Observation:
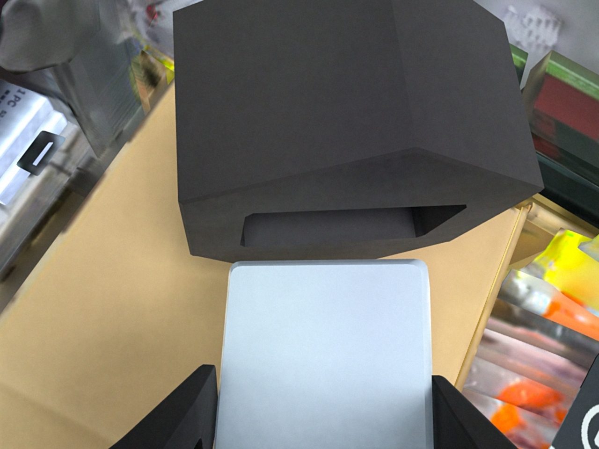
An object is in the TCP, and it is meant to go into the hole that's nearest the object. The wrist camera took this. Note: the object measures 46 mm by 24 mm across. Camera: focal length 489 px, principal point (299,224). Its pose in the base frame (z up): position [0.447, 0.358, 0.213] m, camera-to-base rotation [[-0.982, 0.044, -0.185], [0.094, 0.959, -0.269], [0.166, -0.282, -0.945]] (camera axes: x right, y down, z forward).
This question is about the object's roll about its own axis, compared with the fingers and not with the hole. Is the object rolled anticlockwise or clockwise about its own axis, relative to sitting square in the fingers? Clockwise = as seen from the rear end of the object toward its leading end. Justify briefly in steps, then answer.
Across its leading end, its midline runs from (247,267) to (426,266)
Square in the fingers, that would run from (241,263) to (424,270)
So it's rolled about 14° anticlockwise
Answer: Anticlockwise
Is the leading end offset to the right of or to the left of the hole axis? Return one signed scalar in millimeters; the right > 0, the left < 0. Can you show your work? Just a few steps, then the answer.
Leading end at (332,267), hole at (346,227)
Gap along the axis ≈ 9.3 mm
Pushed straight in, it lands at (328,230)
Its miss has a component of 18.8 px to the left
Scale that way ≈ 4.01 px/mm
Offset = 18.8 / 4.01 = 4.7 mm
Answer: -4.7
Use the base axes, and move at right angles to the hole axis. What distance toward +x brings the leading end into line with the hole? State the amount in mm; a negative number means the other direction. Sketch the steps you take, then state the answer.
Move to the right ≈ 4.7 mm, along [-0.96, 0.00, 0.27]
Move away from the viewer ≈ -1.2 mm, along [-0.27, 0.00, -0.96]
x: 4.7 × -0.96 + -1.2 × -0.27 = -4.2 mm
Answer: -4.2
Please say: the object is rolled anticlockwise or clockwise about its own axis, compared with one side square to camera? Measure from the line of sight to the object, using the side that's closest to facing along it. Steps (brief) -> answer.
Across its leading end, its midline runs from (247,267) to (426,266)
Square to the camera, that would run from (242,264) to (424,270)
So it's rolled about 12° anticlockwise
Answer: Anticlockwise
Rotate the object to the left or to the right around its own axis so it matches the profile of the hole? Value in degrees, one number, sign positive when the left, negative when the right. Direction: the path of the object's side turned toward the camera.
-25
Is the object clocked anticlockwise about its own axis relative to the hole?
Yes
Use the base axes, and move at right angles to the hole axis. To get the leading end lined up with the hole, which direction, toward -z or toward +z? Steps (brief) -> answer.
Move to the right ≈ 4.7 mm, along [-0.96, 0.00, 0.27]
Move away from the viewer ≈ -1.2 mm, along [-0.27, 0.00, -0.96]
z: 4.7 × 0.27 + -1.2 × -0.96 = 2.4 mm
Answer: +z
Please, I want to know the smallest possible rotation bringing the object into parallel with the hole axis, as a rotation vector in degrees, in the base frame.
[1, 0, 8]
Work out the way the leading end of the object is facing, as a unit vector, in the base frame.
[-0.14, -0.99, 0.01]
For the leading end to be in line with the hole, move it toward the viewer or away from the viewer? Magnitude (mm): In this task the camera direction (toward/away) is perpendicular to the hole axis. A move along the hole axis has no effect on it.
Toward, 1.2 mm
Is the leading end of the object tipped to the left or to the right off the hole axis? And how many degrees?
Right, 8°
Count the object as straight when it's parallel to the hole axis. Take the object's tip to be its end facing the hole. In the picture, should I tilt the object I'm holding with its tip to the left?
Yes
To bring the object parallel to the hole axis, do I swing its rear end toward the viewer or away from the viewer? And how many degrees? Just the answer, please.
Away, 1°
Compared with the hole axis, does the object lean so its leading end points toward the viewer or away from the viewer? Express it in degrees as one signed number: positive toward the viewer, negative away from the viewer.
-1
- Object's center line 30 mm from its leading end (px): (328,395)
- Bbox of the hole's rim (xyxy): [239, 204, 472, 247]
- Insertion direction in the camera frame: [-0.09, -0.96, 0.27]
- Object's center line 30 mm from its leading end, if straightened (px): (346,394)
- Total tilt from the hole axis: 8°
